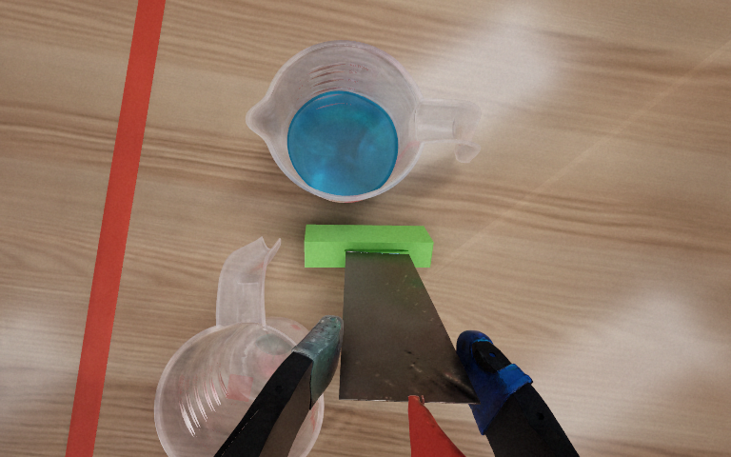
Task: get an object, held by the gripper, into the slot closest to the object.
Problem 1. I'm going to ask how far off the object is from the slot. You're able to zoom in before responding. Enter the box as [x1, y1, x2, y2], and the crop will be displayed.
[250, 137, 570, 457]
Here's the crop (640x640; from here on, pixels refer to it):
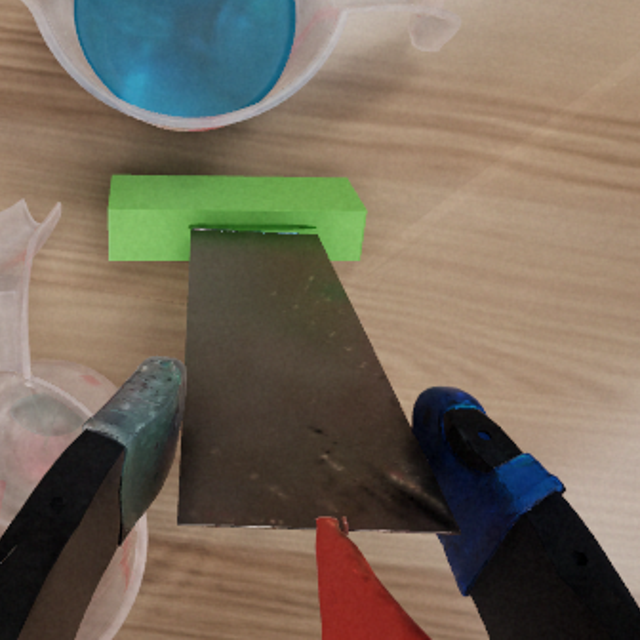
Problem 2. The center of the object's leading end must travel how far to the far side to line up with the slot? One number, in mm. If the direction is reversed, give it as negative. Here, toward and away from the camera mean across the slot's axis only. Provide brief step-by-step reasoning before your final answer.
Leading end at (254, 231), slot at (252, 226)
Gap along the axis ≈ 2.9 mm
Pushed straight in, it lands at (253, 227)
Its miss has a component of 0.9 px to the far side
Scale that way ≈ 2.55 px/mm
Offset = 0.9 / 2.55 = 0.4 mm
=> -0.4
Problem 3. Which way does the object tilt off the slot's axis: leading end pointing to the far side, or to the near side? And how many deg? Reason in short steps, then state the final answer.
If it were straight, the object would be seen about 28° from end-on
It's seen about 18° from end-on
Its rear end leans 28 - 18 = 10° to the near side, so its leading end points to the far side
=> Far side, 10°
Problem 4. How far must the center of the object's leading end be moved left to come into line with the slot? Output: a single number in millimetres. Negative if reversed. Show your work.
Leading end at (254, 231), slot at (252, 226)
Gap along the axis ≈ 2.9 mm
Pushed straight in, it lands at (253, 227)
Its miss has a component of 0.1 px right
Scale that way ≈ 2.87 px/mm
Offset = 0.1 / 2.87 = 0.0 mm
=> 0.0
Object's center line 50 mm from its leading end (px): (270, 284)
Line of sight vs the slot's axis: 28°
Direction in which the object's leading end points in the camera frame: [-0.06, -0.24, 0.97]
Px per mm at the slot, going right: 2.9
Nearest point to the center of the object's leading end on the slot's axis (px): (254, 230)
